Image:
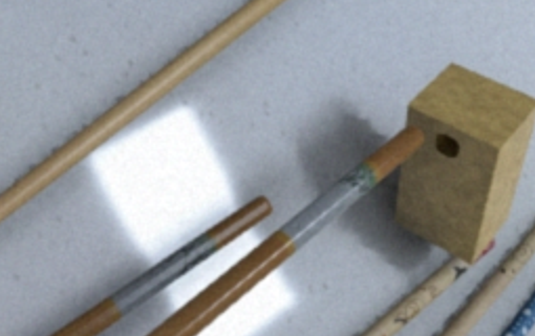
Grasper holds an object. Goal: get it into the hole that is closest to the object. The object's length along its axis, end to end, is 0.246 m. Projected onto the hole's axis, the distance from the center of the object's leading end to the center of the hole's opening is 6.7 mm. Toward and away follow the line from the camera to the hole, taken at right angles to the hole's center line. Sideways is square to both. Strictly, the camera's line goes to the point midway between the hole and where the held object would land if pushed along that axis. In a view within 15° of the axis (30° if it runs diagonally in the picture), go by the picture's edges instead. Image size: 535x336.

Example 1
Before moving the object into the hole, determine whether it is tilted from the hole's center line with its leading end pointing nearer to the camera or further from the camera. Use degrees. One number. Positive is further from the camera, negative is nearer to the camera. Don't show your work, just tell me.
0
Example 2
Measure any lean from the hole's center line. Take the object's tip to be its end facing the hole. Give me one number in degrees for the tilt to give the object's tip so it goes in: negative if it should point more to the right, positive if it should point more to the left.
+4°
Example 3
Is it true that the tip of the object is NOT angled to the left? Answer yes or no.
yes
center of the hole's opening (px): (447, 145)
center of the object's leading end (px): (415, 134)
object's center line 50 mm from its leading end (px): (301, 228)
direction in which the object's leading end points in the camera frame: [0.66, -0.49, 0.57]
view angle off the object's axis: 49 degrees
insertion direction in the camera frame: [0.60, -0.55, 0.58]
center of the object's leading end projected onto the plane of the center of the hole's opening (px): (427, 122)
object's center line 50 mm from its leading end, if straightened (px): (311, 239)
